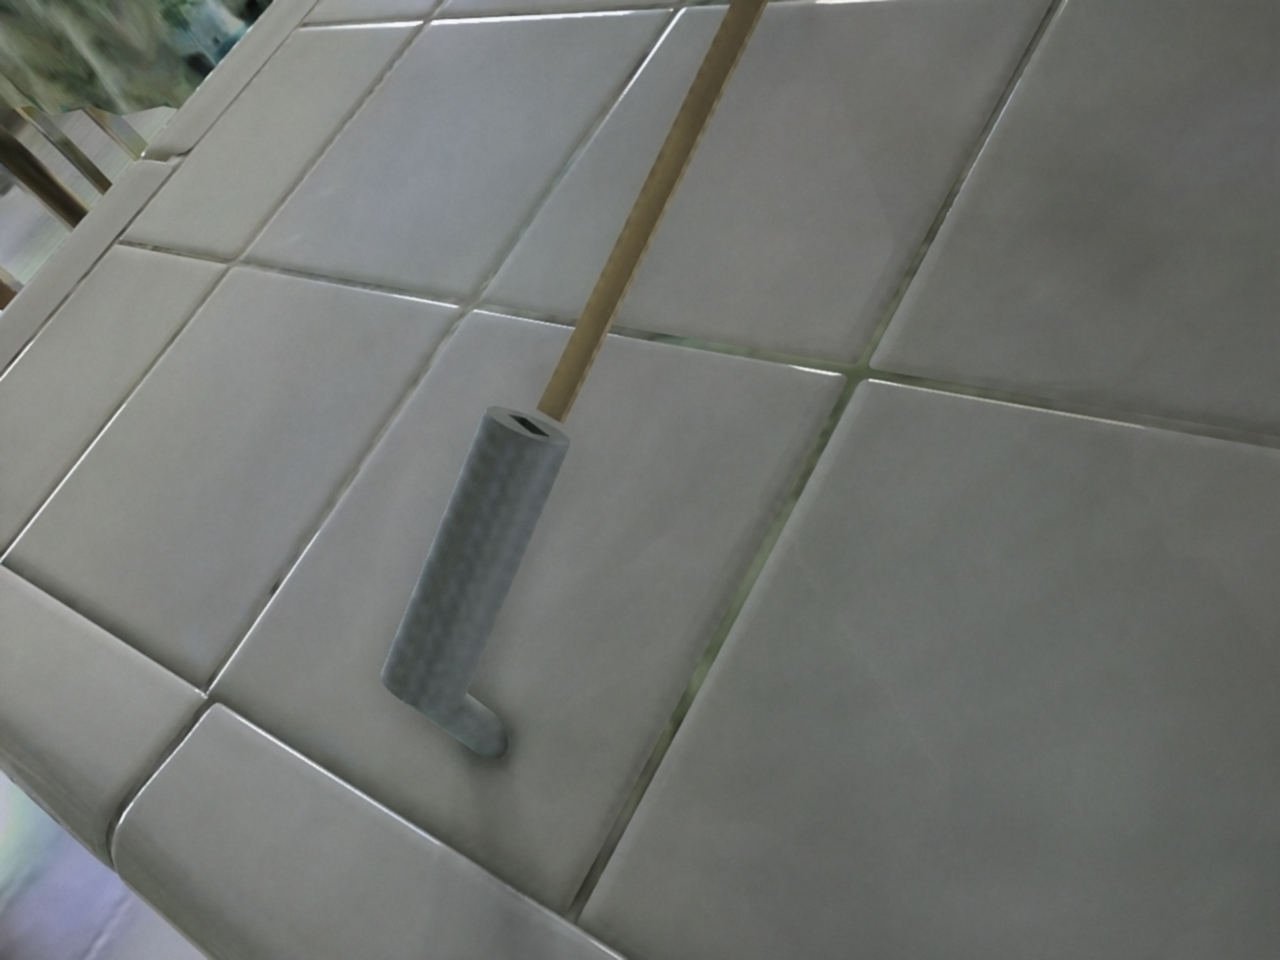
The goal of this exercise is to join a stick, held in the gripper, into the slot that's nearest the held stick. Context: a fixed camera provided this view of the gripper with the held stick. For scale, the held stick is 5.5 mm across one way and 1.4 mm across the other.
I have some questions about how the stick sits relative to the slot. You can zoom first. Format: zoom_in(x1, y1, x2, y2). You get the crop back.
zoom_in(400, 240, 660, 500)
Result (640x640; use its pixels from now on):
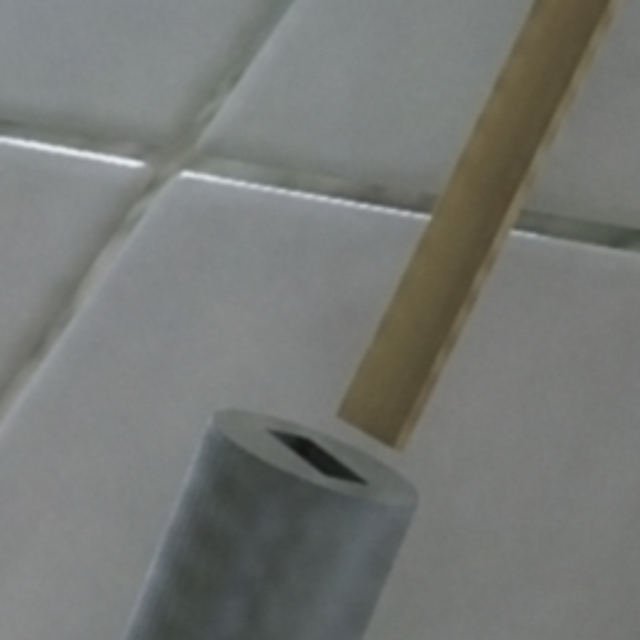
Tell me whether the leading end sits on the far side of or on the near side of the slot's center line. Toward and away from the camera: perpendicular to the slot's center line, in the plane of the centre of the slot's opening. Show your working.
Leading end at (368, 433), slot at (316, 456)
Gap along the axis ≈ 3.3 mm
Pushed straight in, it lands at (349, 479)
Its miss has a component of 9.1 px to the near side
Scale that way ≈ 3.42 px/mm
Offset = 9.1 / 3.42 = 2.7 mm
Final answer: Near side
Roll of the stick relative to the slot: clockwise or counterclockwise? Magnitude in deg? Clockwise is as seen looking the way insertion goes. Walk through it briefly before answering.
Across its leading end, its midline runs from (339, 416) to (399, 451)
Matched to the slot, that would run from (345, 419) to (392, 448)
So it's rolled about 14° counterclockwise
Final answer: 14 deg counterclockwise
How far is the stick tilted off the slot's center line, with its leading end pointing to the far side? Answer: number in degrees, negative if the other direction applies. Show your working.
If it were straight, the stick would be seen about 78° from end-on
It's seen about 84° from end-on
Its tail end leans 84 - 78 = 6° to the far side, so its leading end points to the near side
Final answer: -6
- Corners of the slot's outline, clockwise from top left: (262, 427), (308, 437), (371, 485), (325, 476)
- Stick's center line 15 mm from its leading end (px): (469, 225)
